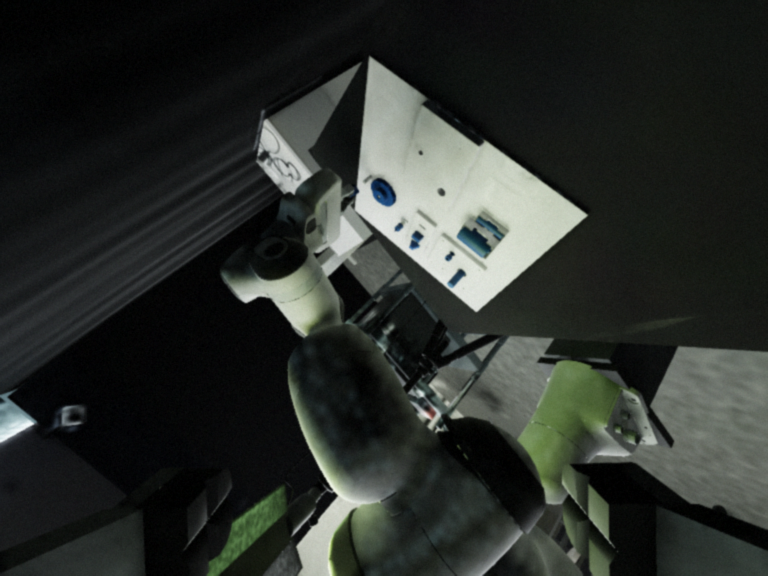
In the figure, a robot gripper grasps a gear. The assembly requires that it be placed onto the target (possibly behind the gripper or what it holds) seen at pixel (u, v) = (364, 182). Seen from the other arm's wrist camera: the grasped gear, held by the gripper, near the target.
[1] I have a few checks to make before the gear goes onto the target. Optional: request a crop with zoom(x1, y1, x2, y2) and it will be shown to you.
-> zoom(300, 130, 400, 230)
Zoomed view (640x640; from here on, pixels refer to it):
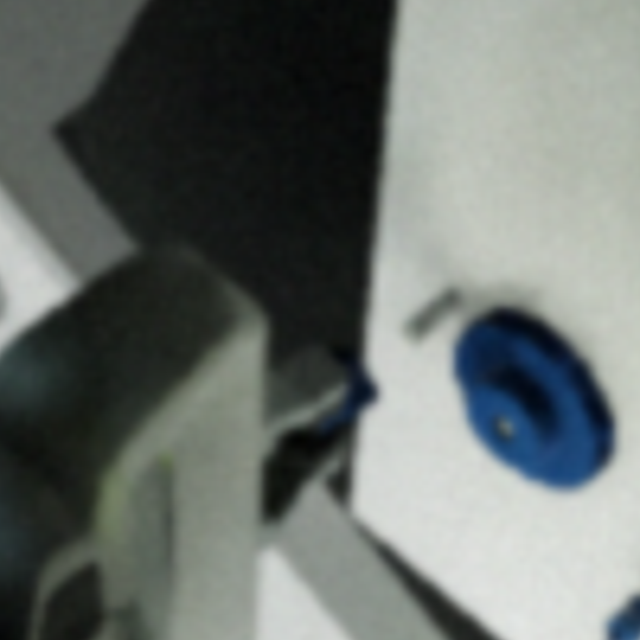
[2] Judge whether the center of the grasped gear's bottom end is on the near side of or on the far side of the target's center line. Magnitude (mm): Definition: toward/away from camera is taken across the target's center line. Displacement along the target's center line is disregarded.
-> Hard to tell from this view: somewhere between 2.0 mm to the far side and 19.0 mm to the far side. A closer look or another angle would help.
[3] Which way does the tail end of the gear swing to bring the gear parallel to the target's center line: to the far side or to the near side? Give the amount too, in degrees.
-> 0.2° to the near side
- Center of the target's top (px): (410, 333)
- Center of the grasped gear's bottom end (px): (354, 374)
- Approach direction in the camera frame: [0.66, -0.65, 0.38]
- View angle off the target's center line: 59.2°
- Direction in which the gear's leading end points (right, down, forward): [0.65, -0.66, 0.37]
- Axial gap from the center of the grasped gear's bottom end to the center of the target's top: 19.8 mm
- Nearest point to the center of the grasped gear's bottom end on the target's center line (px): (367, 367)
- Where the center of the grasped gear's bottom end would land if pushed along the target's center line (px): (396, 341)
